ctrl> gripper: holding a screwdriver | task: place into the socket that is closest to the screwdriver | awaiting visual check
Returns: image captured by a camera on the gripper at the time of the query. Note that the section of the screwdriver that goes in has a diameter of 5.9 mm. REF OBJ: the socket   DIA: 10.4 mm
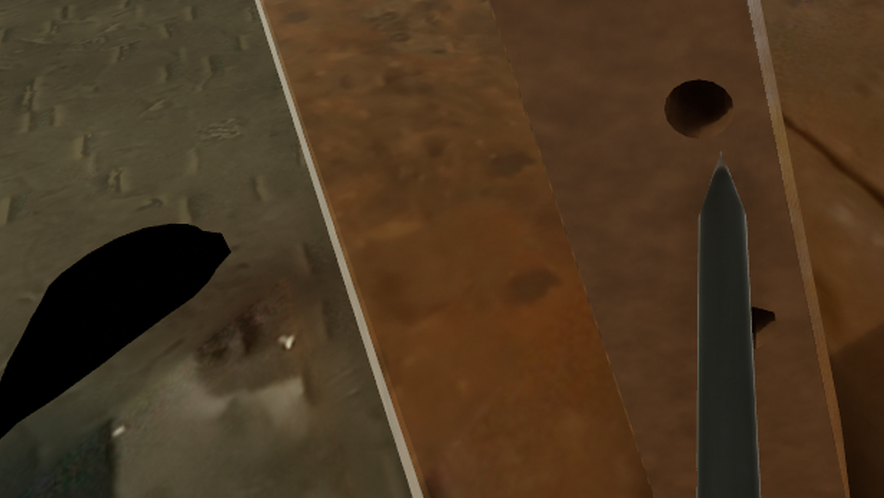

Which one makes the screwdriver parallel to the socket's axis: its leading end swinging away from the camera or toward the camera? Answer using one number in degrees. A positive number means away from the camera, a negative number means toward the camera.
+8
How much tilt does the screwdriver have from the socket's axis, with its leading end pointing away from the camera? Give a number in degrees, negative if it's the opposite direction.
-8
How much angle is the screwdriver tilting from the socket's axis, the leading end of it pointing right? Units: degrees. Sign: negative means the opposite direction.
-3
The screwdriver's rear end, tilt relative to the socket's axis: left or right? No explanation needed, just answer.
Right
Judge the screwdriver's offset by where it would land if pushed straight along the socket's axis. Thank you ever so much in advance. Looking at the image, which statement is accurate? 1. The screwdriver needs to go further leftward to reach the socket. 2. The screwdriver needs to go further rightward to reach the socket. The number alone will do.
1
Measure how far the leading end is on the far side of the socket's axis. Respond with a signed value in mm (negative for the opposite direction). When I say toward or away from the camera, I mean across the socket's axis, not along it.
-1.8
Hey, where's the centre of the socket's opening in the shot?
(699, 109)
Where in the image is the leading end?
(720, 150)
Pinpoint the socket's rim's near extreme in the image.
(700, 79)
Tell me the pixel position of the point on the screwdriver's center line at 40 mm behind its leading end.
(728, 432)
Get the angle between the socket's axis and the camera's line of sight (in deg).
32 deg
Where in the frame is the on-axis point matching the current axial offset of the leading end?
(695, 160)
